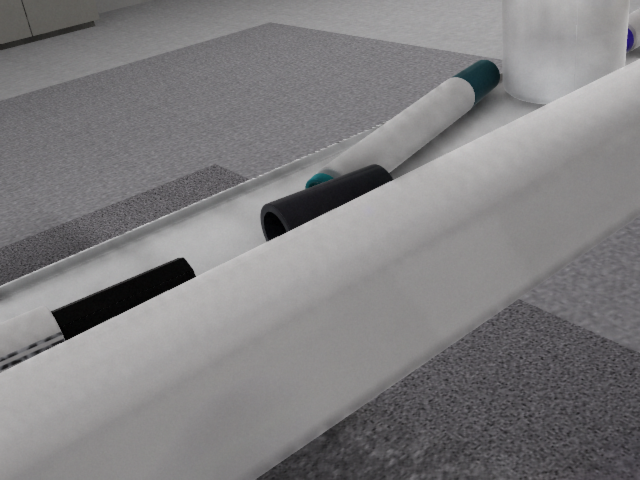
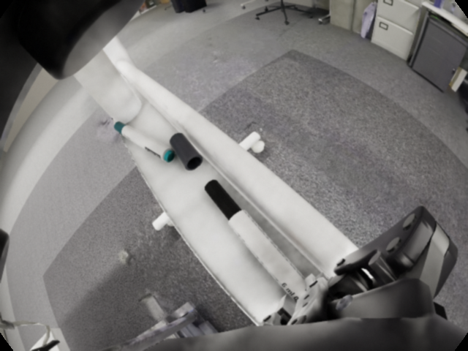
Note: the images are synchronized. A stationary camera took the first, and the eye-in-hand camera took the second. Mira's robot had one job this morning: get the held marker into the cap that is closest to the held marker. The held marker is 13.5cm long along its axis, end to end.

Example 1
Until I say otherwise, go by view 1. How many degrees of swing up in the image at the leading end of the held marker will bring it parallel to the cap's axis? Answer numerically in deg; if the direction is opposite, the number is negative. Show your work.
Leading end at [189, 278]
50 mm back along its center line: [14, 355]
If it were straight, that would be at [13, 354]
The difference has a component of 1.8 px down in the image
At about 3.93 px/mm, that's 1.8 / 3.93 = 0.5 mm
Its rear end leans asin(0.5 / 50) = 1° that way, so its leading end points up in the image
So: -1
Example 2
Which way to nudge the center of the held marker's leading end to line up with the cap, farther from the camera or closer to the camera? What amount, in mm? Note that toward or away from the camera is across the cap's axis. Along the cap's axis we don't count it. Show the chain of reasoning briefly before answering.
View 1: leading end at [189, 278], cap at [278, 234]
View 2: leading end at [210, 185], cap at [193, 162]
Let g be the gap along the axis, d the offset away from view 1's camera, and s the offset downward in view 1
s ≈ 1.5 mm
In view 1 it looks 28.1 mm out along the axis: 0.92 g + 0.39 d = 28.1
In view 2 it looks 0.1 mm across the axis (right is positive): -0.85 d + 0.52 s = 0.1
Solving: g = 30.2 mm, d = 0.8 mm
So: 0.8 mm closer
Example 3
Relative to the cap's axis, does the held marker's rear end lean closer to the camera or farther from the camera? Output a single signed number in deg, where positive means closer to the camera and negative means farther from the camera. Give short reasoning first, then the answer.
If it were straight, the held marker would be seen about 74° from end-on
It's seen about 73° from end-on
Its rear end leans 74 - 73 = 1° closer to the camera, so its leading end points farther from the camera
So: 1
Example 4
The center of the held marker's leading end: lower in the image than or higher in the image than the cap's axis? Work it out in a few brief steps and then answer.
Leading end at [189, 278], cap at [278, 234]
Gap along the axis ≈ 30.2 mm
Pushed straight in, it lands at [279, 239]
Its miss has a component of 5.0 px down in the image
Scale that way ≈ 3.31 px/mm
Offset = 5.0 / 3.31 = 1.5 mm
So: Lower
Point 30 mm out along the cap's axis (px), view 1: [188, 273]
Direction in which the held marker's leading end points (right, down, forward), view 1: [0.81, -0.37, 0.46]
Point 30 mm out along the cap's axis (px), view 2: [209, 184]
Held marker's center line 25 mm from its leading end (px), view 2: [227, 205]
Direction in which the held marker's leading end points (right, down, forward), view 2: [-0.60, -0.65, 0.46]
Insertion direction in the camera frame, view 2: [-0.58, -0.67, 0.46]
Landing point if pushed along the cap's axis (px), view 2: [194, 163]
